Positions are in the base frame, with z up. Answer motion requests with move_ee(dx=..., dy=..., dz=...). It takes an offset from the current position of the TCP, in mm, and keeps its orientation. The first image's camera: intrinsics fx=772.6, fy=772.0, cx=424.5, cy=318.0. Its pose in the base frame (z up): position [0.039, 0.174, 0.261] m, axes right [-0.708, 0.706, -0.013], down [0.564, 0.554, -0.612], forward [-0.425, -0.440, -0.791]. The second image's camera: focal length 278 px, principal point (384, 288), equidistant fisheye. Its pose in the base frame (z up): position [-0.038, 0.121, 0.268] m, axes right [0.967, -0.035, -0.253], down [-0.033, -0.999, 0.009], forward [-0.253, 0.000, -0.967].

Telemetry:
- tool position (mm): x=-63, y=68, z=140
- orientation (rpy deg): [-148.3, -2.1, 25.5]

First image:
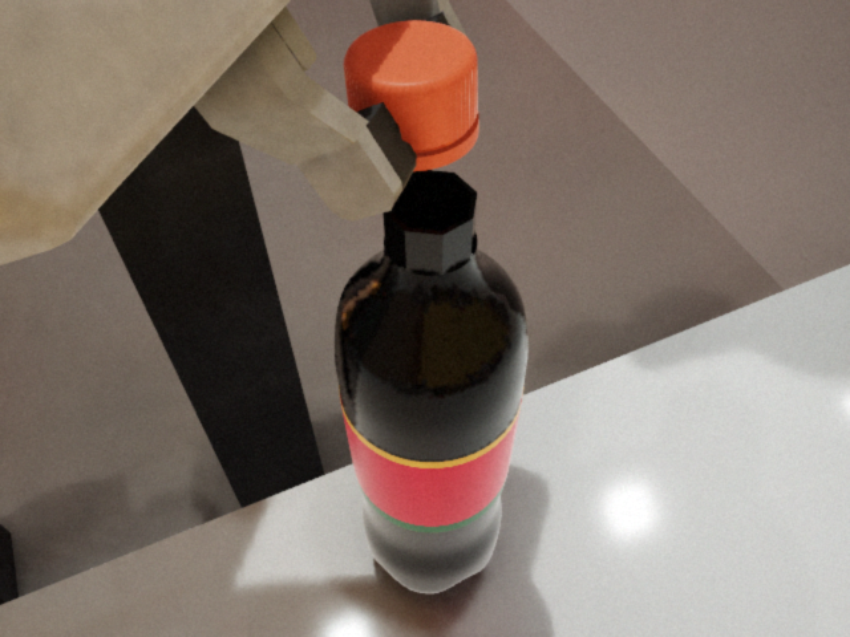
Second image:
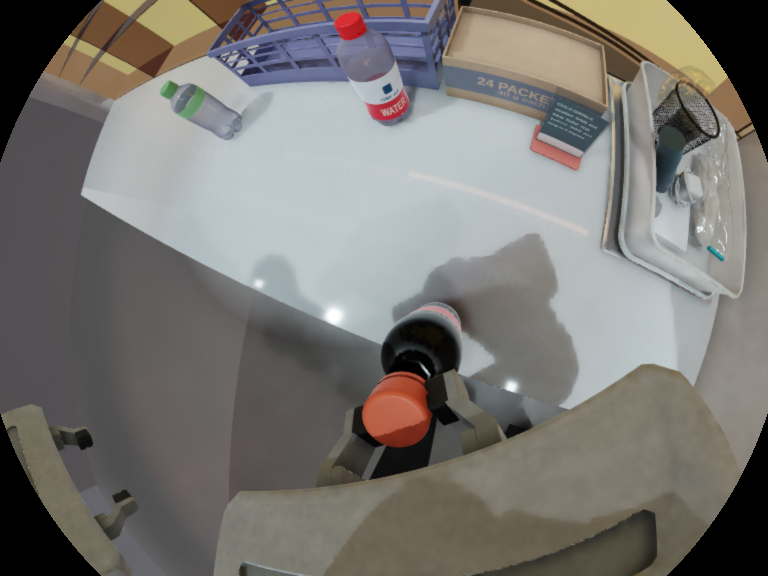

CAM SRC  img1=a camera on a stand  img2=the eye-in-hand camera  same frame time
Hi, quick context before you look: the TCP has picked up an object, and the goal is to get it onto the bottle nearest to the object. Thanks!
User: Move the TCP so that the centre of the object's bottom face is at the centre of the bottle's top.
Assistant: move_ee(dx=-1, dy=4, dz=-21)
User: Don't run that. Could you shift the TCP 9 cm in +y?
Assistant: move_ee(dx=0, dy=90, dz=0)
